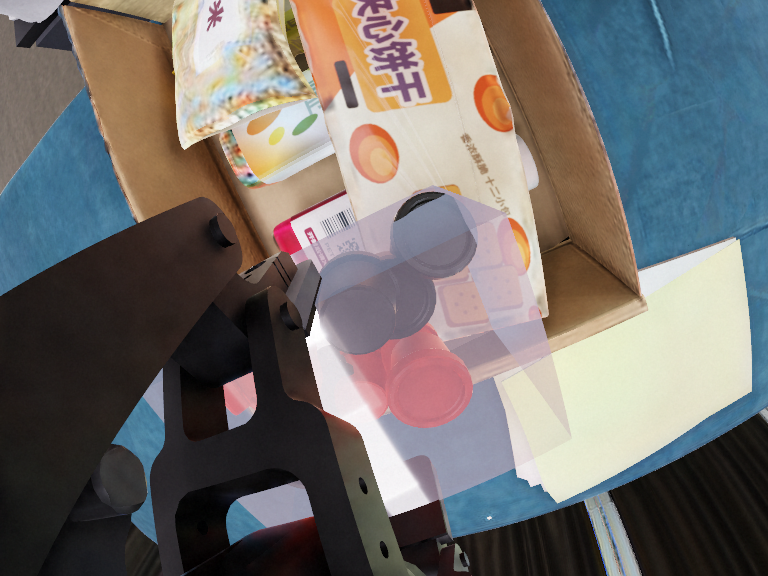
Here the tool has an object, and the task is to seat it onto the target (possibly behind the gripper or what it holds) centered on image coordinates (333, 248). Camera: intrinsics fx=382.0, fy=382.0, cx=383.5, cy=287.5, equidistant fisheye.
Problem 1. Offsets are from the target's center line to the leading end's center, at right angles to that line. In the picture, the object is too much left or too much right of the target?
Too much right
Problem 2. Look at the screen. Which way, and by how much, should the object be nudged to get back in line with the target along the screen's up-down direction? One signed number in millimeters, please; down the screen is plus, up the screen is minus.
-10 mm
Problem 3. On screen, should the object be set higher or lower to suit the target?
higher
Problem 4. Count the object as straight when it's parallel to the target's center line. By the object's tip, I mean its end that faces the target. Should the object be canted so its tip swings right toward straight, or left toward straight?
Right
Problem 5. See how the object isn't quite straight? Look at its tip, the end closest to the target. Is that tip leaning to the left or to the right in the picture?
Left
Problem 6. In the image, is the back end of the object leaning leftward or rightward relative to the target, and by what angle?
Rightward, 10°
